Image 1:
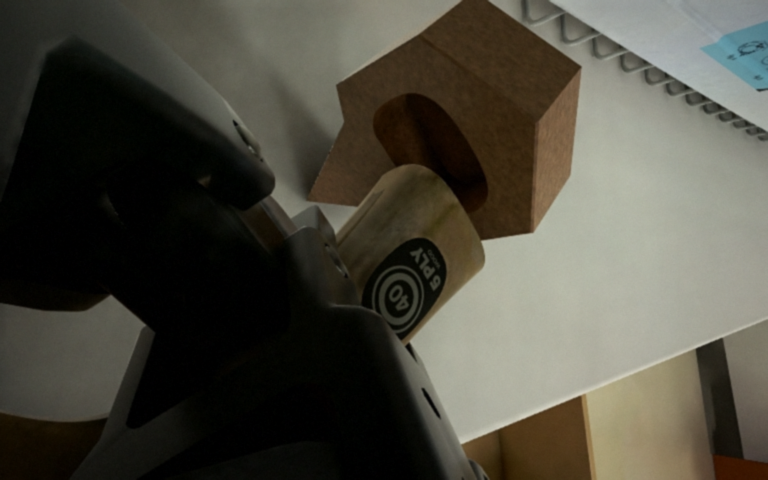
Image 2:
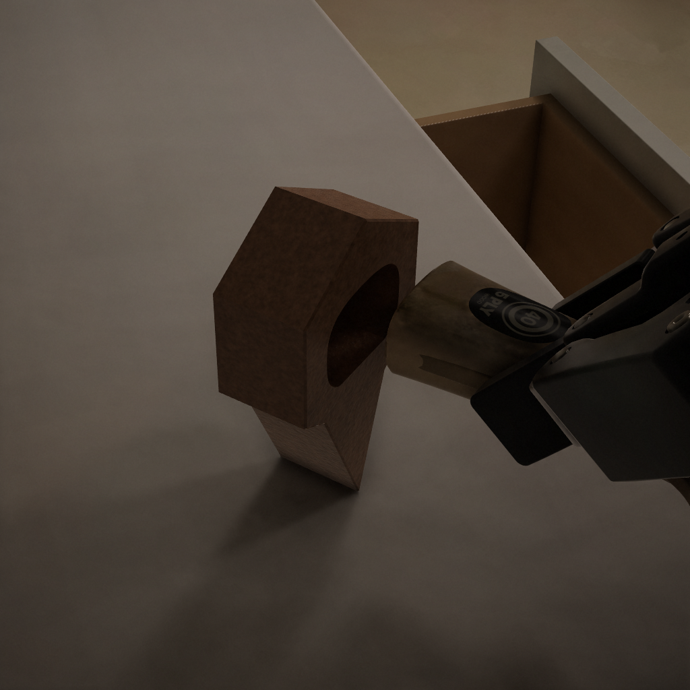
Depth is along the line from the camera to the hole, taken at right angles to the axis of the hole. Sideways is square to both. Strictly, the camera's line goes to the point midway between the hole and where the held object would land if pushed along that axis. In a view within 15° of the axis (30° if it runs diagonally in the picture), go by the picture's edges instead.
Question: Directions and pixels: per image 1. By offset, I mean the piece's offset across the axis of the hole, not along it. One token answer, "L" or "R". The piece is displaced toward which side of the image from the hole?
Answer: R

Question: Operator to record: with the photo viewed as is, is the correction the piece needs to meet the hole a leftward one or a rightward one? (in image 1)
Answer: Leftward

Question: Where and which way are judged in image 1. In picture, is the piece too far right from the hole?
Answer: Yes

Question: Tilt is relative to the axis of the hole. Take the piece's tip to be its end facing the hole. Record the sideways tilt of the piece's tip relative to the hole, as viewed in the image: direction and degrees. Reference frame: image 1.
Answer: Right, 3°

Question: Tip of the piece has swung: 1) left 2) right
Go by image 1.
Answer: 2

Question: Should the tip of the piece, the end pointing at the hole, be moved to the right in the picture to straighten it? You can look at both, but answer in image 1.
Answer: No

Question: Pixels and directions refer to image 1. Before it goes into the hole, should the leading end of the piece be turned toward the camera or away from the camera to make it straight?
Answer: toward

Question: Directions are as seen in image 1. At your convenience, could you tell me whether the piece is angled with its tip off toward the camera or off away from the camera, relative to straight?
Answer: Away

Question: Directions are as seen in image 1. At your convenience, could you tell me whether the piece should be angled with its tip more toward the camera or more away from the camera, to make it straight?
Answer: Toward

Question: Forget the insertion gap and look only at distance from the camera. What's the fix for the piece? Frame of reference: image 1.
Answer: Move it toward the camera.

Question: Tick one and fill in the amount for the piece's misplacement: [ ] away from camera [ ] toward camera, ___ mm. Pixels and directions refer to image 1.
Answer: Away from camera, 7.0 mm
